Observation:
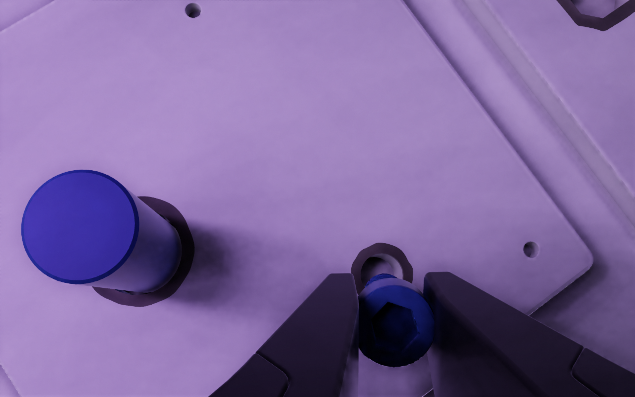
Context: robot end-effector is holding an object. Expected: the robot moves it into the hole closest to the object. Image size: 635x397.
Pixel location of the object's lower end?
(384, 293)

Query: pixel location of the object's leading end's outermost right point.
(405, 294)

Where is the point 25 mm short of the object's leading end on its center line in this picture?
(392, 318)

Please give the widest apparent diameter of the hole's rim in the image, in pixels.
44 px

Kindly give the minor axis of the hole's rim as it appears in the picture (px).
42 px

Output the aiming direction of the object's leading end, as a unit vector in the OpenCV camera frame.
[0.05, -0.01, 1.00]

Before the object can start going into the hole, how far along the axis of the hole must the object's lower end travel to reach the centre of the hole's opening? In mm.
Hard to tell from nearly end-on: roughly 0 to 14 mm. A look from the side would help.

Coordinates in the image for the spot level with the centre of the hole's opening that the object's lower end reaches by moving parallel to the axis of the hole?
(380, 294)

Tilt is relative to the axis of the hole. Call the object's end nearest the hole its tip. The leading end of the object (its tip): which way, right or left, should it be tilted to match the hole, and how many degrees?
Left, 7°

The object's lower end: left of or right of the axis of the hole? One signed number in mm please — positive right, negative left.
0

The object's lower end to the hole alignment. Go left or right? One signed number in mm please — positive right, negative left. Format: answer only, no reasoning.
0

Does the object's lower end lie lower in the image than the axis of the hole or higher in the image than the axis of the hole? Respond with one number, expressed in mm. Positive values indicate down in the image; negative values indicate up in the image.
4

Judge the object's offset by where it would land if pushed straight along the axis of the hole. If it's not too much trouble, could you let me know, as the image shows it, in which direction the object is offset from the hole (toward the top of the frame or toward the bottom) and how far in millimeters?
Toward the bottom of the frame, 4 mm

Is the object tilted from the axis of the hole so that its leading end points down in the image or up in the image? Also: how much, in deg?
up, 10°
